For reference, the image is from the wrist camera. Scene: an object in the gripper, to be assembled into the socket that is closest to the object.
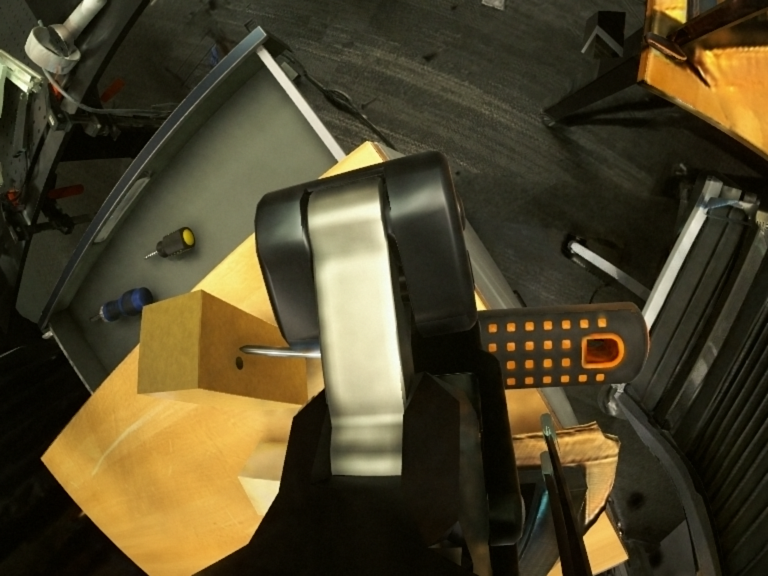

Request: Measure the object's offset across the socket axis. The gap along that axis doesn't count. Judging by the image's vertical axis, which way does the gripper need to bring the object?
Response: Down

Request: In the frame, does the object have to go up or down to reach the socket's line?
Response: It has to go down in the frame.

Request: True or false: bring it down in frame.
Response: True

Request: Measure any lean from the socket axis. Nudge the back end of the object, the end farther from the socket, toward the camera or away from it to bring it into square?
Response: Away from it

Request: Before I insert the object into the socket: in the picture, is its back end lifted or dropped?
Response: Dropped

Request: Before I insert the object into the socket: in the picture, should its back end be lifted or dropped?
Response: Lifted

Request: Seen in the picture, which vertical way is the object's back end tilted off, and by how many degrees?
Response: Down, 9°
